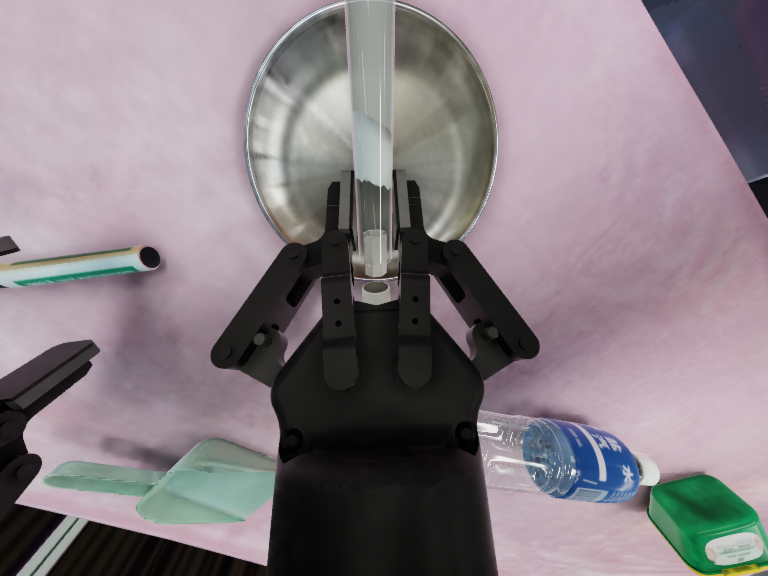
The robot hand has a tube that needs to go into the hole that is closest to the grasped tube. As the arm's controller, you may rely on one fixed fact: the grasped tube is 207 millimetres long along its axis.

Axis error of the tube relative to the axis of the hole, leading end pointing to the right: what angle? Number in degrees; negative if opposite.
-1.6
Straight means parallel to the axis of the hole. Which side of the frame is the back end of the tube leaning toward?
Right
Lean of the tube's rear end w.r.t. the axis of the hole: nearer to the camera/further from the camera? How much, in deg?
Nearer, 5.3°
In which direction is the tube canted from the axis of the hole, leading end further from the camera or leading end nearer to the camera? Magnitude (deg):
Further, 5.3°
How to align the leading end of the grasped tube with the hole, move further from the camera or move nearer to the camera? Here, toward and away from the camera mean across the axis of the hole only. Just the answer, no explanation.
Nearer
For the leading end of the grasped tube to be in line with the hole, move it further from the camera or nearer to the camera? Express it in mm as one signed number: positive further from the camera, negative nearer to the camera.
-6.8
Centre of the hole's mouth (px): (375, 287)
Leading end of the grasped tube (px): (375, 271)
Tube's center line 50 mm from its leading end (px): (373, 192)
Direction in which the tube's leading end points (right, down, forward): [0.00, 0.84, 0.54]
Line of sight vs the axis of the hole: 62.8°
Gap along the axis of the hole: 7.7 mm
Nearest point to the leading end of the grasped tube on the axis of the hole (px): (375, 276)
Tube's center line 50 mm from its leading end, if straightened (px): (371, 190)
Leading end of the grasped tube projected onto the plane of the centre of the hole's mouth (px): (376, 282)
